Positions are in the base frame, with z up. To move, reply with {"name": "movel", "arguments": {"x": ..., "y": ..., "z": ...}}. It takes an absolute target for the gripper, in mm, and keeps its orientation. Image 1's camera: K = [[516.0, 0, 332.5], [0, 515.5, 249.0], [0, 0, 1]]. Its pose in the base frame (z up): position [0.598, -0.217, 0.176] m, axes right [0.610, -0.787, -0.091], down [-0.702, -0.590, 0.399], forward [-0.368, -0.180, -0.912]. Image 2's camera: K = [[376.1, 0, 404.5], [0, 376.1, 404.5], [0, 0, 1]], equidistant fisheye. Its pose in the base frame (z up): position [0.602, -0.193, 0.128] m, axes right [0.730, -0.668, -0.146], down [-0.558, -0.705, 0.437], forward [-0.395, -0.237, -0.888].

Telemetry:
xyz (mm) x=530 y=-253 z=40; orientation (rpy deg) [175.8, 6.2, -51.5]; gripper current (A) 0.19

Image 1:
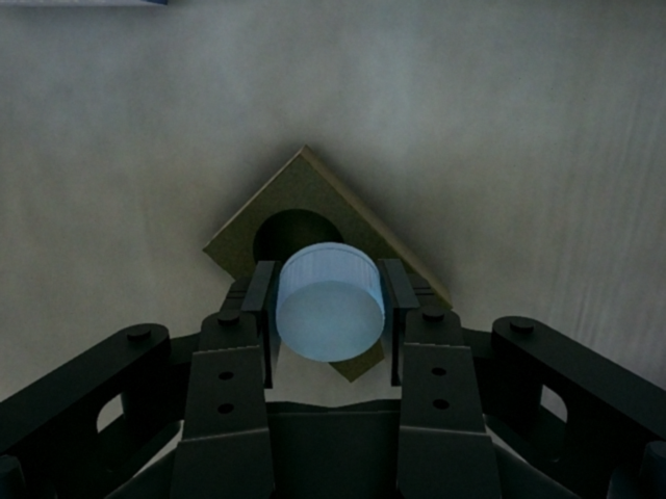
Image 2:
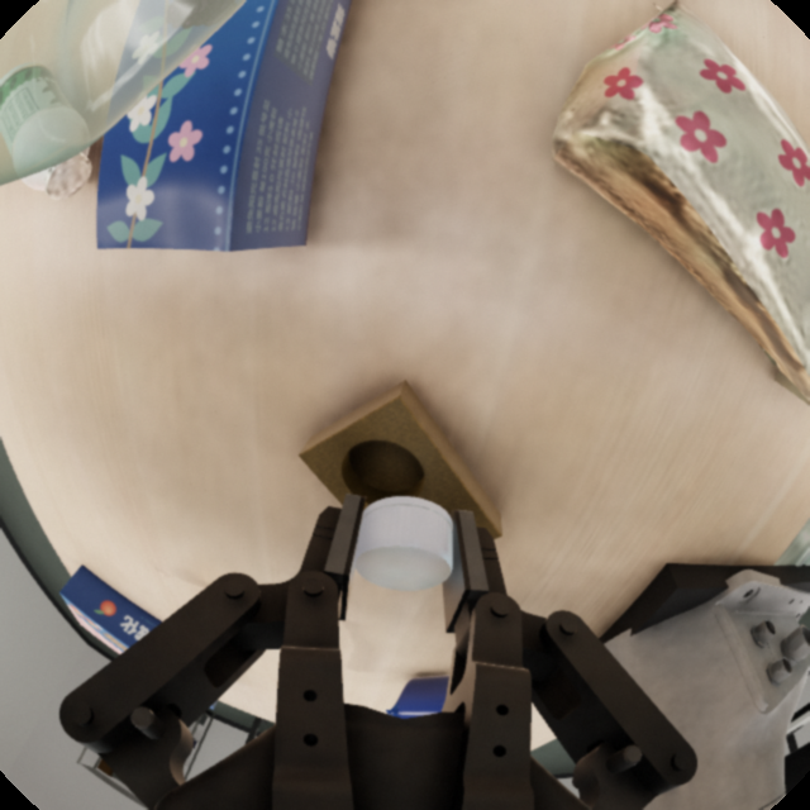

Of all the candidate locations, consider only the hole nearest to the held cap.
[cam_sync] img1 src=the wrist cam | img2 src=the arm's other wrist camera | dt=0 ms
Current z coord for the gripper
40
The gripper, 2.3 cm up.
{"name": "movel", "arguments": {"x": 530, "y": -253, "z": 63}}
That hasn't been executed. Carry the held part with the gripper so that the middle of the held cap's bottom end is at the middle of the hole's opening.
{"name": "movel", "arguments": {"x": 522, "y": -243, "z": 17}}
